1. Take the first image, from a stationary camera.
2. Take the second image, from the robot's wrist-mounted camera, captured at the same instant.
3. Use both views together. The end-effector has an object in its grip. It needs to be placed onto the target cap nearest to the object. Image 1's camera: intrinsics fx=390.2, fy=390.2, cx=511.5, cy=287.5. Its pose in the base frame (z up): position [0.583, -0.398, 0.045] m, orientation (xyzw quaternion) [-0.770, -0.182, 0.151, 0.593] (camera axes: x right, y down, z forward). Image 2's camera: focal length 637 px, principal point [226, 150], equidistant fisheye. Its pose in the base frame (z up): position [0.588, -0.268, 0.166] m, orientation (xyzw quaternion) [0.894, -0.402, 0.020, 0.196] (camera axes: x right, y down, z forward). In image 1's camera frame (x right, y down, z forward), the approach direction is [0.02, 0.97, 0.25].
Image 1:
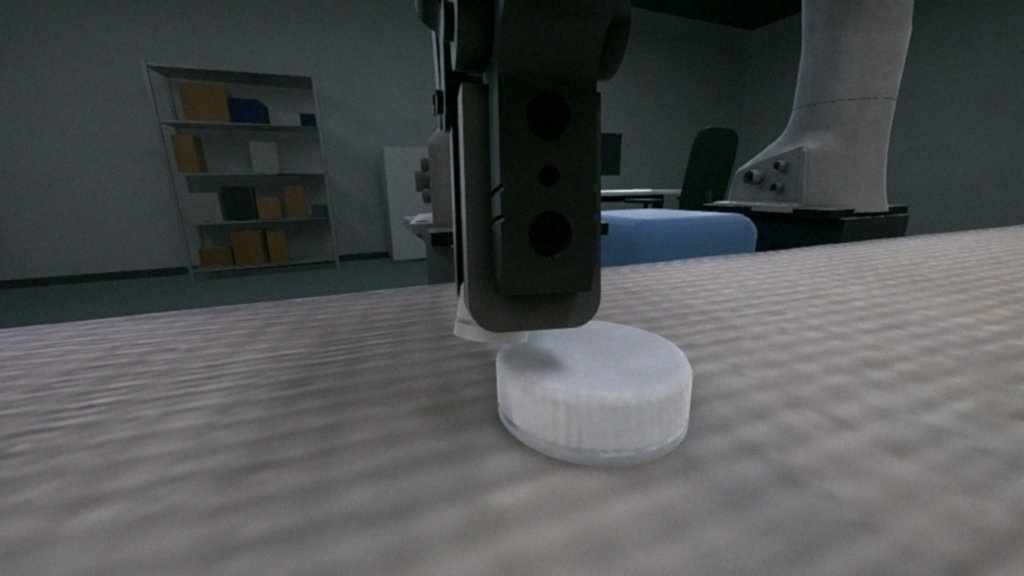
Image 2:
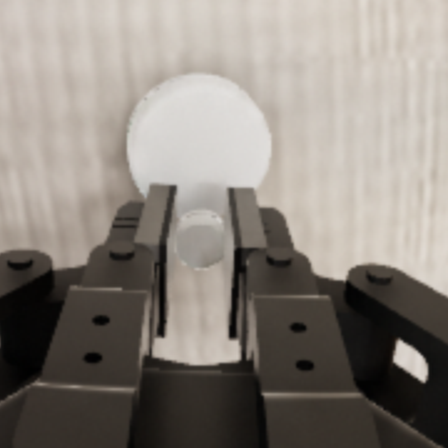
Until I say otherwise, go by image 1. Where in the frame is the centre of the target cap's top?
[590, 348]

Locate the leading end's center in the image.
[490, 336]

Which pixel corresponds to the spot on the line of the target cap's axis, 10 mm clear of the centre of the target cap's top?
[592, 301]

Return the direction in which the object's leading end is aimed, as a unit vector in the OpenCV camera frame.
[-0.11, 0.99, 0.04]

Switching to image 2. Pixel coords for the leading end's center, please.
[200, 234]

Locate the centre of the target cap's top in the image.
[202, 156]

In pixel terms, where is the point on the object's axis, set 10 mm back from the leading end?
[200, 246]

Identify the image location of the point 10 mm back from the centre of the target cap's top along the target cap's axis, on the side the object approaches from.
[208, 170]

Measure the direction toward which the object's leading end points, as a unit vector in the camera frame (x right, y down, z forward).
[-0.02, -0.17, 0.99]

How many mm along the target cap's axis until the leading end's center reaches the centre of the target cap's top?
4.7 mm

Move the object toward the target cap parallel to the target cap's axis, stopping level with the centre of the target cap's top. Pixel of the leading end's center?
[198, 226]

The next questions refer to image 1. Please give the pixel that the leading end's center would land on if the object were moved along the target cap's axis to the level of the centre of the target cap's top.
[491, 359]

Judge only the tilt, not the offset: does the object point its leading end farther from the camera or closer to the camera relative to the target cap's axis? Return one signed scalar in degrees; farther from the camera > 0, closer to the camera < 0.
-13

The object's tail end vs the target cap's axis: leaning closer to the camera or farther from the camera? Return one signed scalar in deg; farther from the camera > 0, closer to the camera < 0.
13

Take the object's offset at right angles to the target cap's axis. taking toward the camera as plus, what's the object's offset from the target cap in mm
+5.8 mm

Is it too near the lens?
Yes

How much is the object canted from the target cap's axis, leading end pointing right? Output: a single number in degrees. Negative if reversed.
-6

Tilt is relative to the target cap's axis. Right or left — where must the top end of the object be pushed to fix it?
It must be pushed to the left.
